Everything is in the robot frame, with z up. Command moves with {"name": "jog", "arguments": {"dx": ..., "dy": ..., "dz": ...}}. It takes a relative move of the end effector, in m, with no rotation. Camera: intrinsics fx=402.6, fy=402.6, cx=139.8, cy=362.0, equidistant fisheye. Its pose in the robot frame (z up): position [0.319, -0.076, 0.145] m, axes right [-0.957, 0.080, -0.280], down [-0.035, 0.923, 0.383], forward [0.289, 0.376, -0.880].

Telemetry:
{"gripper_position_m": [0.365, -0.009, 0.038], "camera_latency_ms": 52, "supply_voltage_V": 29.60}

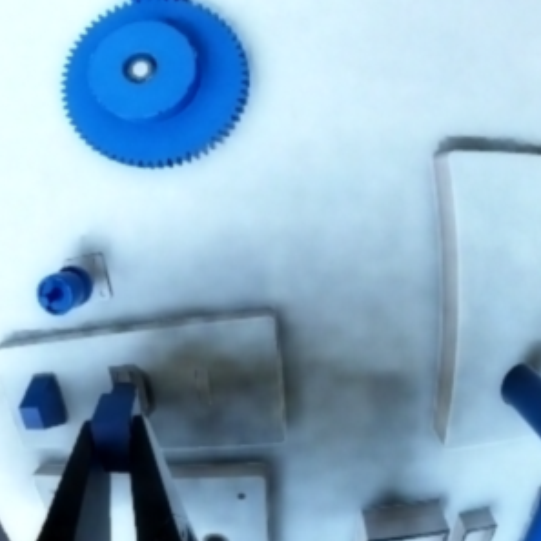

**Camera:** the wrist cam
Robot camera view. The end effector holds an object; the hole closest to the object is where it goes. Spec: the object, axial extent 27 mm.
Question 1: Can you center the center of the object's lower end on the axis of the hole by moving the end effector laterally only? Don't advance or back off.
{"name": "jog", "arguments": {"dx": 0.000, "dy": 0.000, "dz": 0.000}}
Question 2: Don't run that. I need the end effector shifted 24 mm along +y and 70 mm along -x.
{"name": "jog", "arguments": {"dx": -0.070, "dy": 0.024, "dz": 0.000}}
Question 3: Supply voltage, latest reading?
29.60 V
